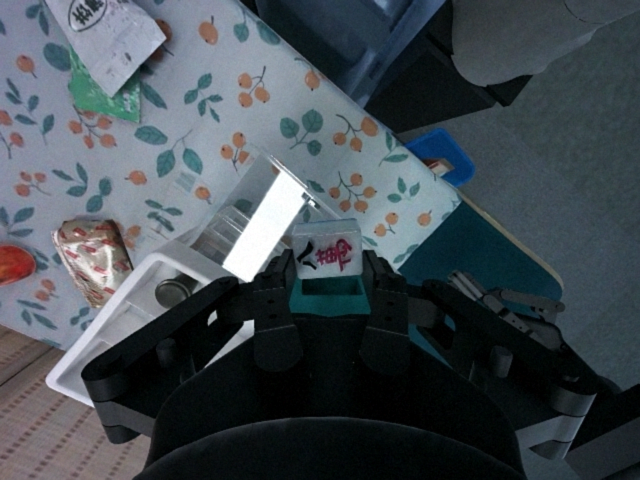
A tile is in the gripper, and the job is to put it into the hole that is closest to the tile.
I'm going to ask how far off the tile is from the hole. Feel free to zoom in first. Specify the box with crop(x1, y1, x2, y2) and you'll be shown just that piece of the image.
crop(230, 170, 400, 340)
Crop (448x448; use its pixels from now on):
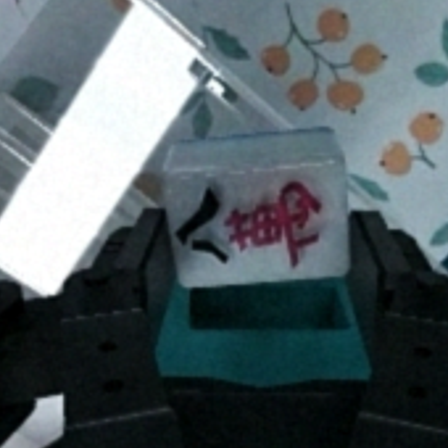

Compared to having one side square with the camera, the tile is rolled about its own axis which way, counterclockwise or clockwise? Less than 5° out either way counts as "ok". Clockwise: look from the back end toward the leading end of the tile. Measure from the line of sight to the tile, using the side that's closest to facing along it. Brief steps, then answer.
Across its leading end, its midline runs from (184, 269) to (344, 256)
Square to the camera, that would run from (184, 271) to (344, 254)
So it's rolled about 3° clockwise
Answer: ok

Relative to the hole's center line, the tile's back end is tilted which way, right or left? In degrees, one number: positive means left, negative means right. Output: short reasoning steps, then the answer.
Leading end at (263, 262)
30 mm back along its center line: (252, 158)
If it were straight, that would be at (268, 154)
The difference has a component of 15.8 px left
At about 4.03 px/mm, that's 15.8 / 4.03 = 3.9 mm
Its back end leans asin(3.9 / 30) = 7° that way, so its leading end points right
Answer: 7

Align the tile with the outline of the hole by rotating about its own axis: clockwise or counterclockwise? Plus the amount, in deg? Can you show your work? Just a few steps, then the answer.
Across its leading end, its midline runs from (184, 269) to (344, 256)
Matched to the hole, that would run from (184, 272) to (343, 253)
So it's rolled about 4° clockwise
Answer: Counterclockwise, 4°

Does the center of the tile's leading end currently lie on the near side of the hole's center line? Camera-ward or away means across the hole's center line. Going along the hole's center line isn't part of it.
Yes

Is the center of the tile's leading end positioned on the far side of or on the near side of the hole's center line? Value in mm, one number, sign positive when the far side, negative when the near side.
-21.3

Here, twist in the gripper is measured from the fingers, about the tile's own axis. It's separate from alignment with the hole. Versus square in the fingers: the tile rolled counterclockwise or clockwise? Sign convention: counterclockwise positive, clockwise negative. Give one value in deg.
0

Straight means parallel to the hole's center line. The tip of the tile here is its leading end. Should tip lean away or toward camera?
toward

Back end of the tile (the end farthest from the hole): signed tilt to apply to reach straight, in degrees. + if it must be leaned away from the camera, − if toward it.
5°

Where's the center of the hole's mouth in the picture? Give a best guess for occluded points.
(266, 306)

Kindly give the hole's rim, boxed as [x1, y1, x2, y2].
[187, 285, 352, 330]

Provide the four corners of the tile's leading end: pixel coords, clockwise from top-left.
(188, 249), (339, 236), (350, 278), (180, 291)

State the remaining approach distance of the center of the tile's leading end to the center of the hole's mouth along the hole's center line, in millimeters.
25.7 mm

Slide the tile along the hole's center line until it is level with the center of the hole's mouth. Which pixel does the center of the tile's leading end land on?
(260, 345)

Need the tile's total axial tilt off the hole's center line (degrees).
9°
